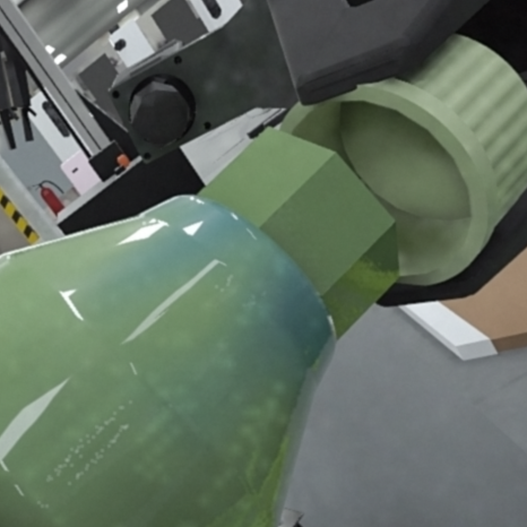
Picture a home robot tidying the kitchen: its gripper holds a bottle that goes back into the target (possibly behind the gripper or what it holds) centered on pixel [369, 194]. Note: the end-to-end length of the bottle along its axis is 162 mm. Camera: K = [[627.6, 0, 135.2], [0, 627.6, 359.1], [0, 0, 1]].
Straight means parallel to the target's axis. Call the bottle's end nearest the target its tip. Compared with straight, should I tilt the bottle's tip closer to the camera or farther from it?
Farther from the camera.
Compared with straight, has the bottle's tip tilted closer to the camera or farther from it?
Closer to the camera.
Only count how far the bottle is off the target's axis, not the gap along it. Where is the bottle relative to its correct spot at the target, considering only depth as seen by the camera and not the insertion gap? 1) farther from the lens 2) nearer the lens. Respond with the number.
2
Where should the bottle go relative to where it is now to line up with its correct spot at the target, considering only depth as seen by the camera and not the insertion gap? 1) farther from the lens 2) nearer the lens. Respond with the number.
1
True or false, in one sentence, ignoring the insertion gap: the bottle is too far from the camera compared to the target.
False, it is not too far from the camera.
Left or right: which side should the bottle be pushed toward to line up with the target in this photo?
right
